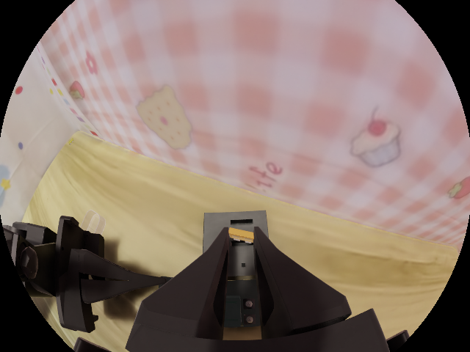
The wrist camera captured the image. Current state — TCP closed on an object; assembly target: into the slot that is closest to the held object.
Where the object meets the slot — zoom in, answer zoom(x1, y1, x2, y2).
zoom(190, 180, 290, 280)
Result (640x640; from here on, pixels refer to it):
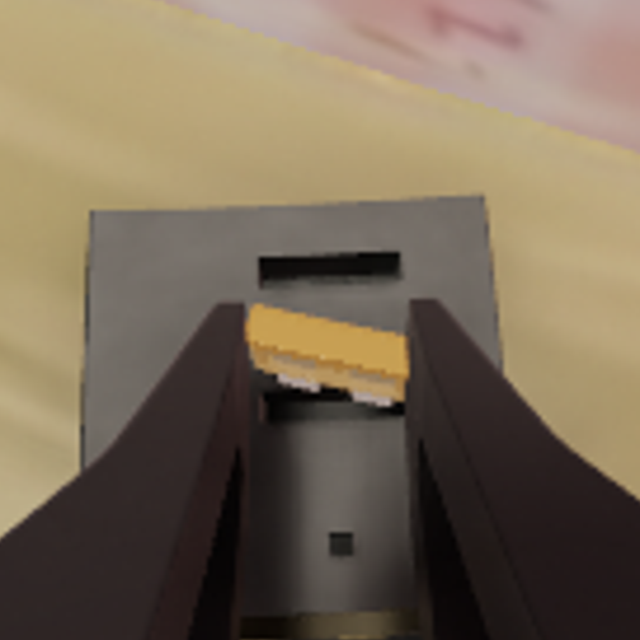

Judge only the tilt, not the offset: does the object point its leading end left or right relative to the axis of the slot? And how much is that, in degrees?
right, 1.1°

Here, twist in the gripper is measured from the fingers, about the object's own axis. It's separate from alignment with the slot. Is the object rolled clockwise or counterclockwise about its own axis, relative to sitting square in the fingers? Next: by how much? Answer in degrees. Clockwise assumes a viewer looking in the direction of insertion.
clockwise, 15.3°

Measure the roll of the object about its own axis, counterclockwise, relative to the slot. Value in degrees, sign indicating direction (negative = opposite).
-16.4

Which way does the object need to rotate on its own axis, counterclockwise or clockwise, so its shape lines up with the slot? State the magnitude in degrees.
counterclockwise, 16.4°

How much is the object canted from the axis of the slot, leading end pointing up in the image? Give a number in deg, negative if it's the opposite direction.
-8.6

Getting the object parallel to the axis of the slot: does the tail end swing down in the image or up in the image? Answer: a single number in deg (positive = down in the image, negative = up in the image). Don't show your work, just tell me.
8.6
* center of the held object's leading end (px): (335, 393)
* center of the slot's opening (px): (335, 404)
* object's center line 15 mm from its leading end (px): (331, 349)
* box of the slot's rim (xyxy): [259, 383, 412, 423]
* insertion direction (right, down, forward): [0.05, 0.54, 0.84]
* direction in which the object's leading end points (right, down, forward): [0.07, 0.66, 0.75]
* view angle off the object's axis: 18.7°
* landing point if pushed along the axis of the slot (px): (335, 400)
